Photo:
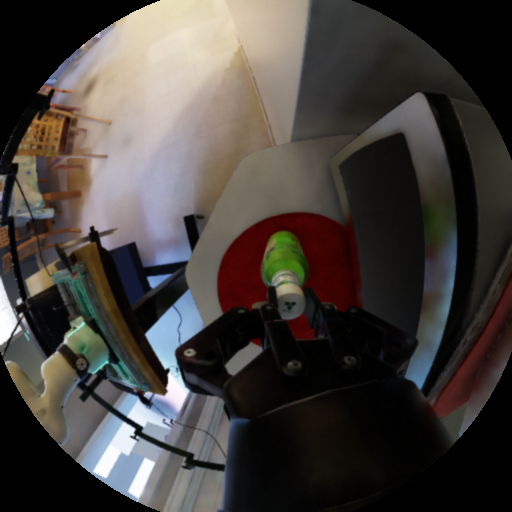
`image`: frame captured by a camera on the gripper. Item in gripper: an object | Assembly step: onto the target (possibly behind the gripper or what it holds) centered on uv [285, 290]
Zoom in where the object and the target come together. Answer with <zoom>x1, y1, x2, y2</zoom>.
<zoom>230, 240, 330, 340</zoom>
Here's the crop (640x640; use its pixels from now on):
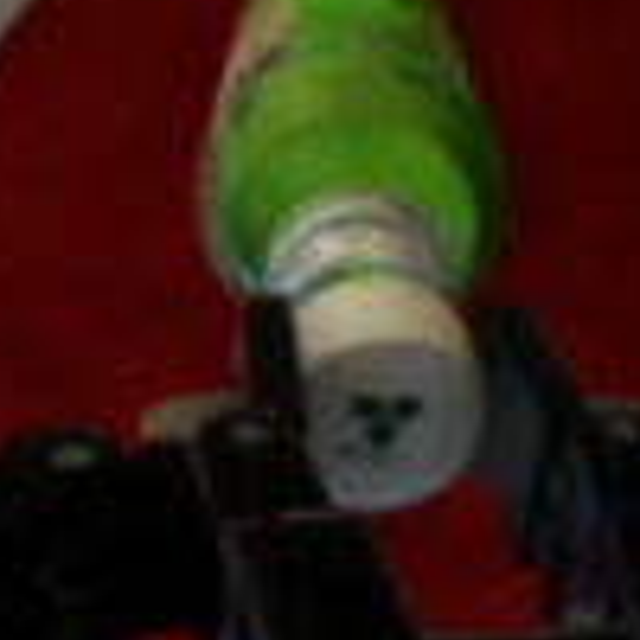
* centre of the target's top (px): [358, 323]
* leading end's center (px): [368, 362]
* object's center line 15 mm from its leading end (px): [381, 419]
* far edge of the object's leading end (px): [371, 442]
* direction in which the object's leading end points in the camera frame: [0.02, -0.34, 0.94]
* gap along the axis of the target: 23.5 mm
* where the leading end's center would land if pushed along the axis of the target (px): [364, 293]

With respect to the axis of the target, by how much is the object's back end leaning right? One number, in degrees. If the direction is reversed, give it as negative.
5

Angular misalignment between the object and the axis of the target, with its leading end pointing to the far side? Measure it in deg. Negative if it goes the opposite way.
-4

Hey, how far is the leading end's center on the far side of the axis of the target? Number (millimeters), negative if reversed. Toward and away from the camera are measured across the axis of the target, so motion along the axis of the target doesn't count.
-5.4

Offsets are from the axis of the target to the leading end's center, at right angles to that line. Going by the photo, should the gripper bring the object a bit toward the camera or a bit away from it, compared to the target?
A bit away from the camera, 5.4 mm.
